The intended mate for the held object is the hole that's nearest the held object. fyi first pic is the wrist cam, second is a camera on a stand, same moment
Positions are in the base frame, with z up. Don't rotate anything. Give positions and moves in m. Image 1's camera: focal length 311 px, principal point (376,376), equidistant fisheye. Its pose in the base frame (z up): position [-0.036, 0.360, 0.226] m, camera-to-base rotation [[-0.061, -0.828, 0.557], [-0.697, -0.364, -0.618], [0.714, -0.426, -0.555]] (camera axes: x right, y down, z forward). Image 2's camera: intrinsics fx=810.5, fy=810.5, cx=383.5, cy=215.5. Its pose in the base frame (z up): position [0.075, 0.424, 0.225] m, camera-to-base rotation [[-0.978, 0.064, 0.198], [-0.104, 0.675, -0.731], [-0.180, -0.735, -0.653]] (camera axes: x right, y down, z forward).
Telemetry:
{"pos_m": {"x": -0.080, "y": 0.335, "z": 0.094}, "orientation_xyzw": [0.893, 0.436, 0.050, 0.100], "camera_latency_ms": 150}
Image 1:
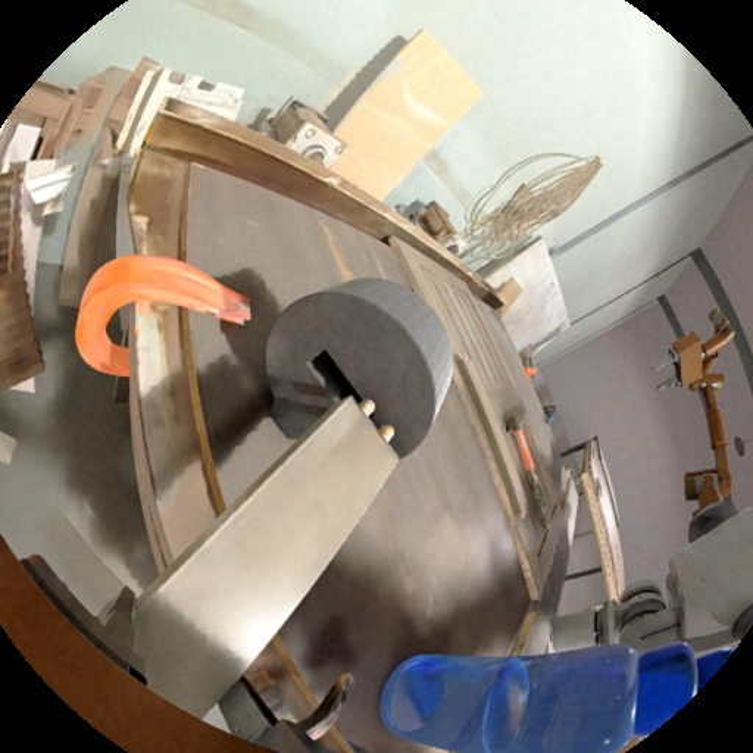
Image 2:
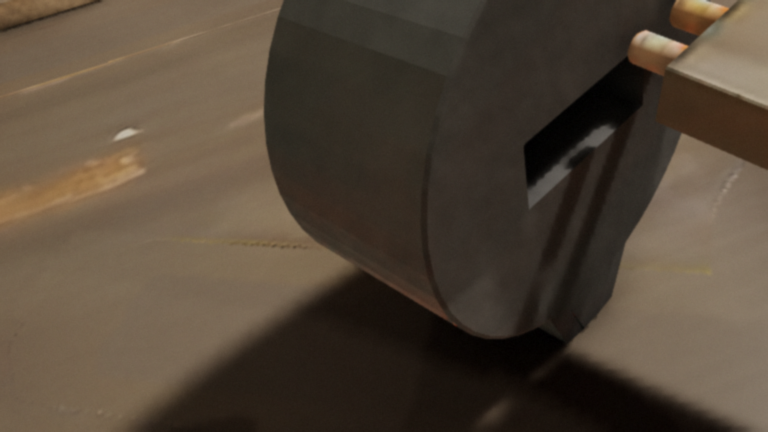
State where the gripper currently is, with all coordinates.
{"x": -0.080, "y": 0.335, "z": 0.094}
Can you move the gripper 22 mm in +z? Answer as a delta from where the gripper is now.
{"x": 0.000, "y": 0.000, "z": 0.022}
